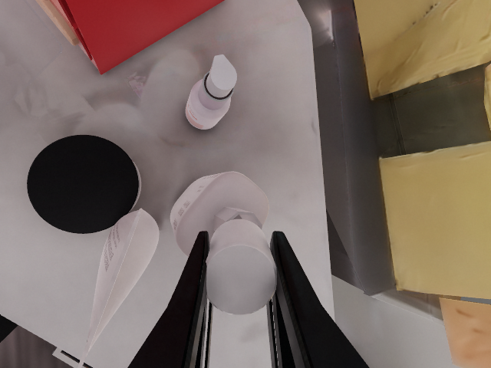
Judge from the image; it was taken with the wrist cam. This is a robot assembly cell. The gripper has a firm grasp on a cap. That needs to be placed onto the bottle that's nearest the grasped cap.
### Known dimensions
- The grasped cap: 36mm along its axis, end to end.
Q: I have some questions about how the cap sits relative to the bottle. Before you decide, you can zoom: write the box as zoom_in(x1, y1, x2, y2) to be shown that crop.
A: zoom_in(160, 140, 320, 300)
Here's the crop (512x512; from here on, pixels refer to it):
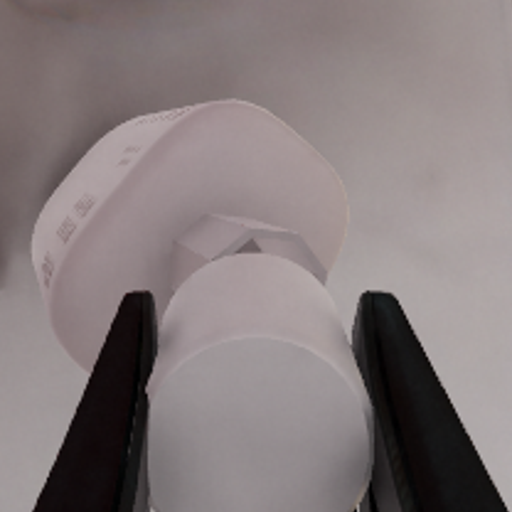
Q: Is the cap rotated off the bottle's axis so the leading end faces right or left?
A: Right
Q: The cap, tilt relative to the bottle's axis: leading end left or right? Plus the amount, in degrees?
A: Right, 15.1 degrees
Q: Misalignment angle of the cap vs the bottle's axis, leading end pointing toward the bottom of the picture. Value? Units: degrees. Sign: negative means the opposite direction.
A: -4.2
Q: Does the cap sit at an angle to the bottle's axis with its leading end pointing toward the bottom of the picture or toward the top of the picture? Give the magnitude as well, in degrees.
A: Up, 4.2 degrees
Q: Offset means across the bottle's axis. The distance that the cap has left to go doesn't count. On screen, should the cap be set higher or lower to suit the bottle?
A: higher
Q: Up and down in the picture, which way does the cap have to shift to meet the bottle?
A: Up
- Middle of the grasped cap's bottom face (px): (251, 343)
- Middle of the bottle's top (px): (266, 291)
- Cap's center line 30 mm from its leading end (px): (254, 426)
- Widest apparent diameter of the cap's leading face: 184 px
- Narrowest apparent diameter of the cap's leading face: 179 px
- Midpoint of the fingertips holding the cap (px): (251, 329)
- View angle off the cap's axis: 16.8 degrees
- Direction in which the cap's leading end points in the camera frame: [-0.03, -0.07, 1.00]
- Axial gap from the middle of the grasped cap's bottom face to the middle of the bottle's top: 13.3 mm
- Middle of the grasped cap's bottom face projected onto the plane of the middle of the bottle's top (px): (228, 325)
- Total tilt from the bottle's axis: 15.7 degrees
